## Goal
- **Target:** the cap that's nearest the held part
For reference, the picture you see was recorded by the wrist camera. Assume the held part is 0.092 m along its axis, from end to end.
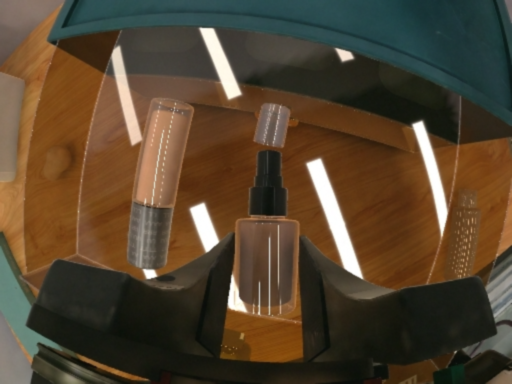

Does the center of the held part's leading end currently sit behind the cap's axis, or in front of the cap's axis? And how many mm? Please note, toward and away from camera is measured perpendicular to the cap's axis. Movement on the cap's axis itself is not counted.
Can't tell exactly from this view: probably between 21 mm in front and 0 mm. I'd look again from closer, or from another side.
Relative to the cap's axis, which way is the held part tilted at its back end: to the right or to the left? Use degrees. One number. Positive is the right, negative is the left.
10
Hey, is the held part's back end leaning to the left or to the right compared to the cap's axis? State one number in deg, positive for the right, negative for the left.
10
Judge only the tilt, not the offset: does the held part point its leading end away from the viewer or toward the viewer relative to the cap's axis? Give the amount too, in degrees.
Away, 10 degrees
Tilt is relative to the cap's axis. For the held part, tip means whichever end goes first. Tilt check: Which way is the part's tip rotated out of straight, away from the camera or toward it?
The tip is rotated 10° away from the camera.
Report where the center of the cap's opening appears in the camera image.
(268, 143)
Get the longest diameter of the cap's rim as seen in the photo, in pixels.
28 px
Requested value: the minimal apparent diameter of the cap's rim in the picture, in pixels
4 px
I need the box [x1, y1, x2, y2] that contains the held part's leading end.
[256, 149, 281, 155]
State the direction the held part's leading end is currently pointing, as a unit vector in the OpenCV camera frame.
[0.03, -0.99, 0.11]
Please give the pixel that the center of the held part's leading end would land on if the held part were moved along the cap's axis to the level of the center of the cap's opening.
(271, 142)
